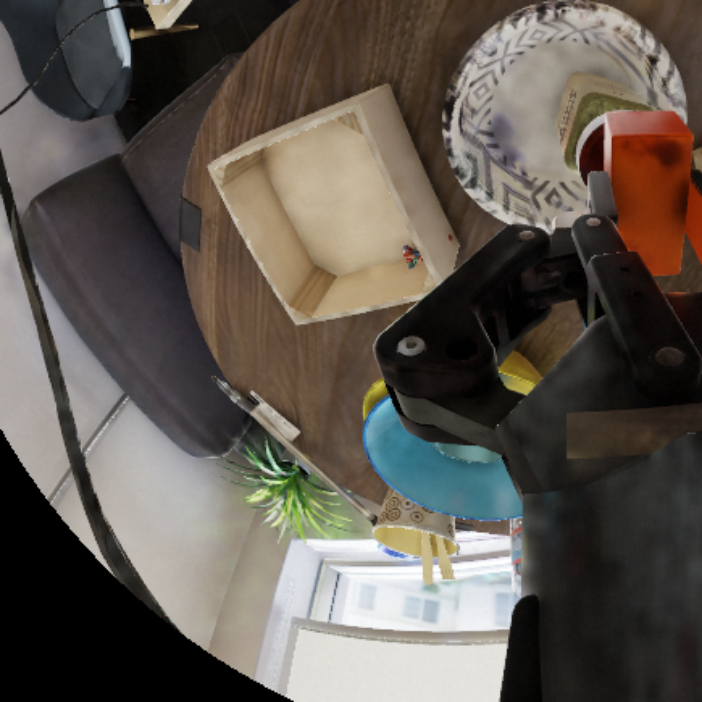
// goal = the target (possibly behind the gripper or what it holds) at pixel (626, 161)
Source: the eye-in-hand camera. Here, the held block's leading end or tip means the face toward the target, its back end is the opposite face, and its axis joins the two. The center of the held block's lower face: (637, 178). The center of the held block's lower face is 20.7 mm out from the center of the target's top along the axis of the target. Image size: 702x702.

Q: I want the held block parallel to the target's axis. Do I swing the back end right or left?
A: Right
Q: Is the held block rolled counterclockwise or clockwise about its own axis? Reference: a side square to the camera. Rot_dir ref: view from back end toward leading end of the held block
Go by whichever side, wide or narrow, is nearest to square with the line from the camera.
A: Clockwise
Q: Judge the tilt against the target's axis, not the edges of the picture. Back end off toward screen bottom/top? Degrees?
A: Toward screen bottom, 3°
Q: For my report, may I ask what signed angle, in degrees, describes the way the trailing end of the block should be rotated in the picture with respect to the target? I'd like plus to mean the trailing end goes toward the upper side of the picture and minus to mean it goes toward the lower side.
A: +3°
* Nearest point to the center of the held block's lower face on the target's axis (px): (636, 178)
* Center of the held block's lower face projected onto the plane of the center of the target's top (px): (627, 161)
